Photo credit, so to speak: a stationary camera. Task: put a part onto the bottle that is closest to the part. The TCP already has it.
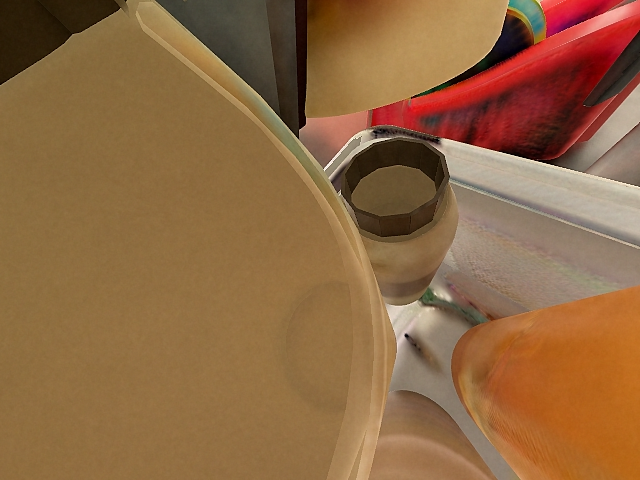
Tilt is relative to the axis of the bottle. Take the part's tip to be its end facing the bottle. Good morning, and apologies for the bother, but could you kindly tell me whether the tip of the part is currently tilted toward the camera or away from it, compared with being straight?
Toward
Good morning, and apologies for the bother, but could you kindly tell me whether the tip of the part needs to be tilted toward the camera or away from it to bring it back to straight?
Away
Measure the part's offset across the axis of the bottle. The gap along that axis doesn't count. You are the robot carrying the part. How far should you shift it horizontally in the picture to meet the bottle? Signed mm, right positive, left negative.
+2.7 mm
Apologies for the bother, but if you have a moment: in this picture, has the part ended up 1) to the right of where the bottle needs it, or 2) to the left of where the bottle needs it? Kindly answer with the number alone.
2
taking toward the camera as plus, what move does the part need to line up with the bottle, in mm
-1.5 mm
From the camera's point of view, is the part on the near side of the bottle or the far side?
The near side.
